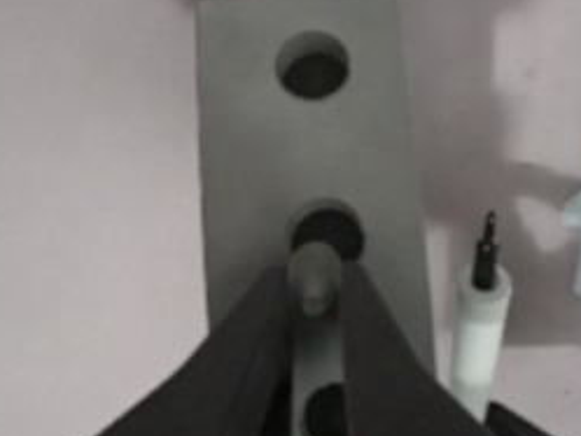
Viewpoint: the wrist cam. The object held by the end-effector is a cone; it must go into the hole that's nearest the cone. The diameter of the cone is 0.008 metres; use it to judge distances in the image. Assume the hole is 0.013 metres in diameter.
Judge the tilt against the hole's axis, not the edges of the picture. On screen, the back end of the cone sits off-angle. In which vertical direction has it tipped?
Down

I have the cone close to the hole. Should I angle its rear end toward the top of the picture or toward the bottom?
Top

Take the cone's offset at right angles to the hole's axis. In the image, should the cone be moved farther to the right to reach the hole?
Yes

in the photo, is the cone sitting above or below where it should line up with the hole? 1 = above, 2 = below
2

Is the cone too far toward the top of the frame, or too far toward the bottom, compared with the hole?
Too far toward the bottom

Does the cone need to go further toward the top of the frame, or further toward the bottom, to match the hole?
Further toward the top
